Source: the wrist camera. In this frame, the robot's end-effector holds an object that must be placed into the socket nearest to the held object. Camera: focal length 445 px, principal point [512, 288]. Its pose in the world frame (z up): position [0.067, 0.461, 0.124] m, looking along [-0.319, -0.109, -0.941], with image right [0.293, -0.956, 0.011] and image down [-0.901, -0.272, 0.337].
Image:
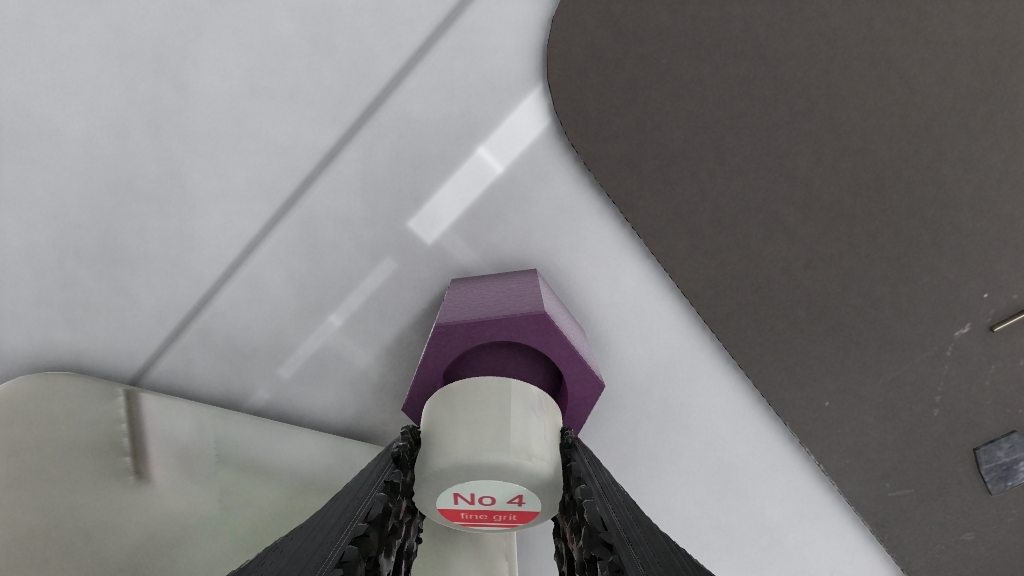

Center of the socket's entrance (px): [502, 399]
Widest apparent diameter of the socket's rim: 131 px
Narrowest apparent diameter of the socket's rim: 112 px
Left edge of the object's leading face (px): [422, 418]
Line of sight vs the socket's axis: 34 deg
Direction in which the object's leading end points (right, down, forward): [0.01, -0.63, 0.77]
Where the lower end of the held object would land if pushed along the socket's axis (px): [493, 389]
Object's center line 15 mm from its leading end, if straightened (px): [489, 469]
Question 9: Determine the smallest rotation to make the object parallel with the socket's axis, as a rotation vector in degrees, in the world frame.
[-5, 19, 0]
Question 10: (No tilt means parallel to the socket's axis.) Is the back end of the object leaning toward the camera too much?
No
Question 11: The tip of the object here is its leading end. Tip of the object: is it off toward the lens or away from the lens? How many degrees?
Toward the lens, 20°
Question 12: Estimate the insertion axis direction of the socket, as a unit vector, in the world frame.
[0.00, 0.00, -1.00]
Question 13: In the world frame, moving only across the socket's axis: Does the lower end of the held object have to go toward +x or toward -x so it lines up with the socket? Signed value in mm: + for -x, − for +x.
2.1
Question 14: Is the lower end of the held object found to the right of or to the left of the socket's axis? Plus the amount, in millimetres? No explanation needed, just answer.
Left, 2.2 mm
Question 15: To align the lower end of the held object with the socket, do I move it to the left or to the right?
Right
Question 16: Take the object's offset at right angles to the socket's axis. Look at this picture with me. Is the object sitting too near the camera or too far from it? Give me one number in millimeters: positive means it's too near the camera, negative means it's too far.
+2.8 mm
